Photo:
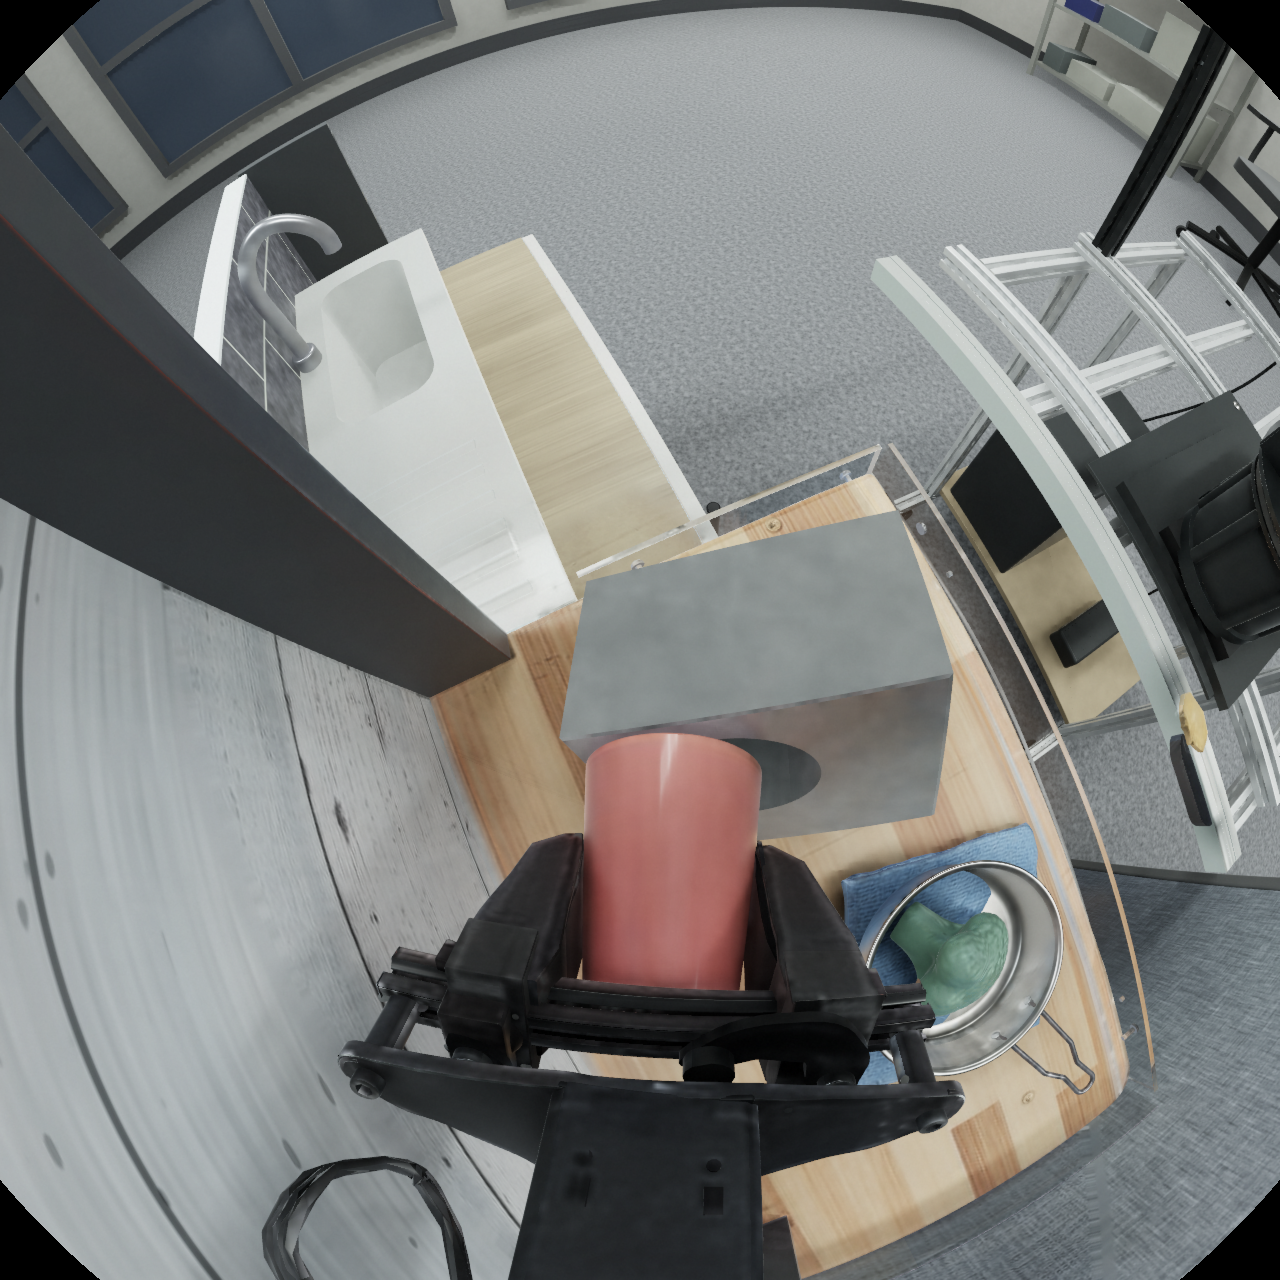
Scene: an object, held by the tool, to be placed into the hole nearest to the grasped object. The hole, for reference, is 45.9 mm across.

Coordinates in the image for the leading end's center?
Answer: [673, 774]
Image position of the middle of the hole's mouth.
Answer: [733, 780]
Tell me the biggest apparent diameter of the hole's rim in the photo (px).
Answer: 175 px
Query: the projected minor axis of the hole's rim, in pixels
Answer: 74 px
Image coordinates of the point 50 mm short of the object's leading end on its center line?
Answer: [661, 982]
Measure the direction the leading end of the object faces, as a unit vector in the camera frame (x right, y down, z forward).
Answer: [0.08, -0.78, 0.62]
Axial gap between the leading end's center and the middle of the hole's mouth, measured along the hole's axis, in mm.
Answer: 3.4 mm
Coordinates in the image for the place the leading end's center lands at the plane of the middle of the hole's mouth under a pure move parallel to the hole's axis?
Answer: [674, 762]
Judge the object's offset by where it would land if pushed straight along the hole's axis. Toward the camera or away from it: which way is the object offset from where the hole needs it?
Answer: Toward
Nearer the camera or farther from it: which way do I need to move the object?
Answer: Farther from it.
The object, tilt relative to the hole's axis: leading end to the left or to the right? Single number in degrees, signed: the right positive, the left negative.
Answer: 0.4
